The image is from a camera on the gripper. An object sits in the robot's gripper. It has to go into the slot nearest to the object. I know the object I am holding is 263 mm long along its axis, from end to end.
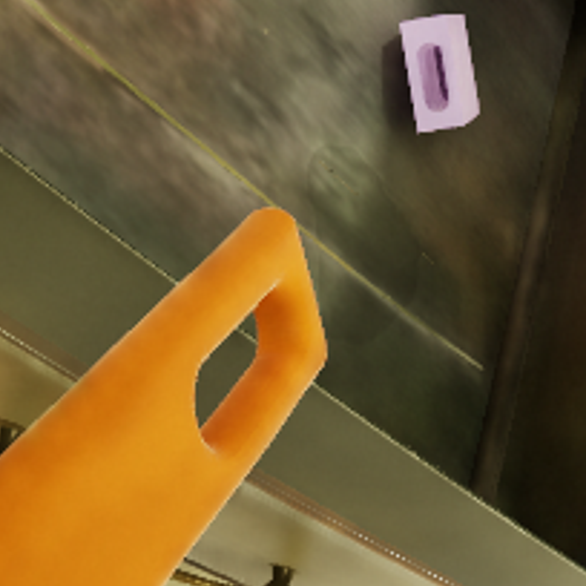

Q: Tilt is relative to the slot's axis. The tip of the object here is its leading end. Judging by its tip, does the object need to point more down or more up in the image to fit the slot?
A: down

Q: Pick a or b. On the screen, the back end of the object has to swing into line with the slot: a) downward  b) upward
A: b

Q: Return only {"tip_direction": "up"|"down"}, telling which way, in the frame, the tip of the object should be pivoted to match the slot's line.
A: {"tip_direction": "down"}

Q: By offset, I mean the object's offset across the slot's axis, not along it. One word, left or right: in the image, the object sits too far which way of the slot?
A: right

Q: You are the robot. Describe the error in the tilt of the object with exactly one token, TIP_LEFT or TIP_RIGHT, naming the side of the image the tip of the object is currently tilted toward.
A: TIP_RIGHT

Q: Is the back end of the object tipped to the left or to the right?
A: left

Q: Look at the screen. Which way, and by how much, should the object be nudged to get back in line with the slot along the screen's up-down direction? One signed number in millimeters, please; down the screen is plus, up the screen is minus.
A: -13 mm

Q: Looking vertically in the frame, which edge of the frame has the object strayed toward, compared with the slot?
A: The bottom edge

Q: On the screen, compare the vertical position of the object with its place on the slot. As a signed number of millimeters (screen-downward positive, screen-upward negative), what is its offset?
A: +13 mm
